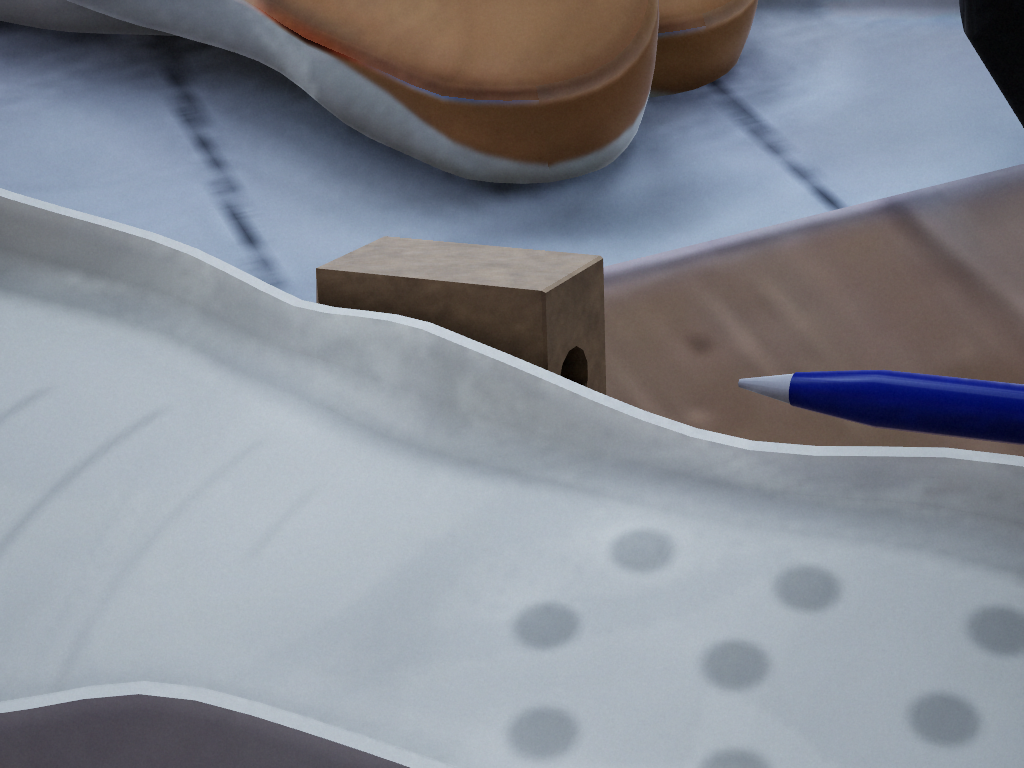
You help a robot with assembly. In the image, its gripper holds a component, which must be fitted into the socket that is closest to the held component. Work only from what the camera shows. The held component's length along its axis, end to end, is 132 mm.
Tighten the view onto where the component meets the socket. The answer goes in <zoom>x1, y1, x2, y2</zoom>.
<zoom>390, 160, 950, 720</zoom>
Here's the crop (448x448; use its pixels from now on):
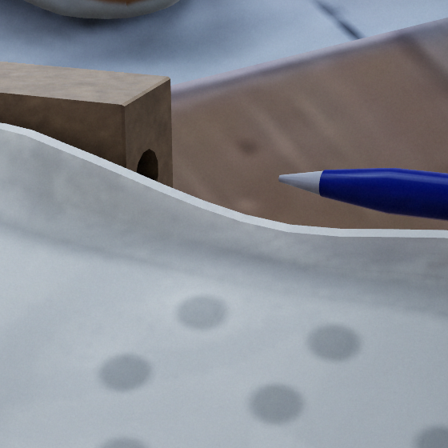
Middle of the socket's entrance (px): [146, 176]
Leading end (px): [279, 178]
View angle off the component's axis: 71°
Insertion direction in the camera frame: [-0.89, -0.11, 0.43]
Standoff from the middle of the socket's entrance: 25 mm
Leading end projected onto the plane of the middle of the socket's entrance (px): [152, 163]
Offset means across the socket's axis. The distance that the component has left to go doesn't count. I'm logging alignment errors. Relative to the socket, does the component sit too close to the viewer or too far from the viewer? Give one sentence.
It sits too far from the viewer.
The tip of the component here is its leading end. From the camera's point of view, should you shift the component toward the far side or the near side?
The near side
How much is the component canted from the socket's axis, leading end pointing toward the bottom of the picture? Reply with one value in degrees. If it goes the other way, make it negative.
0
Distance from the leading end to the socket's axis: 3 mm
